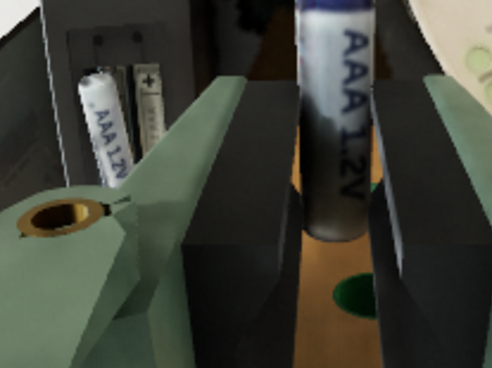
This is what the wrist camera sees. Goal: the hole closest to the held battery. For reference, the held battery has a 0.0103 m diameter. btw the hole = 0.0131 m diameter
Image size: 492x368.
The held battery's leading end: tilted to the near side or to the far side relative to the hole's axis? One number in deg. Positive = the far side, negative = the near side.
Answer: 0

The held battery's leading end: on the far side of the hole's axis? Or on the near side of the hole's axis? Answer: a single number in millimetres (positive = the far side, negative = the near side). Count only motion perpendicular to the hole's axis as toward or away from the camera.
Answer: -2.6

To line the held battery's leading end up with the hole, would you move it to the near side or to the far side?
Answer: Far side

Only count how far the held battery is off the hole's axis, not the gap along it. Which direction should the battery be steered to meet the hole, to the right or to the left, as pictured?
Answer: It should be steered to the right.

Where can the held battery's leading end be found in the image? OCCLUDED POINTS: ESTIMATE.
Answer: [335, 230]

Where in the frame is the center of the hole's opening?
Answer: [377, 294]

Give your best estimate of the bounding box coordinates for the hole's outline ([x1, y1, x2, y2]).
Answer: [337, 274, 418, 317]

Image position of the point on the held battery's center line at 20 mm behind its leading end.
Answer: [335, 100]

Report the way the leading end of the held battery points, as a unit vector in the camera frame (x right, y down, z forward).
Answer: [0.01, 0.87, 0.49]

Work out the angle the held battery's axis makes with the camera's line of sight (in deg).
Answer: 63

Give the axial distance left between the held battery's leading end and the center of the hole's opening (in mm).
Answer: 12.6

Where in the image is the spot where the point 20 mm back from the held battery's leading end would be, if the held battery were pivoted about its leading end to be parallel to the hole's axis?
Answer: [336, 100]

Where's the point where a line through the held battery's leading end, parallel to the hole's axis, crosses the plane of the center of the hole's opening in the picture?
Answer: [335, 302]
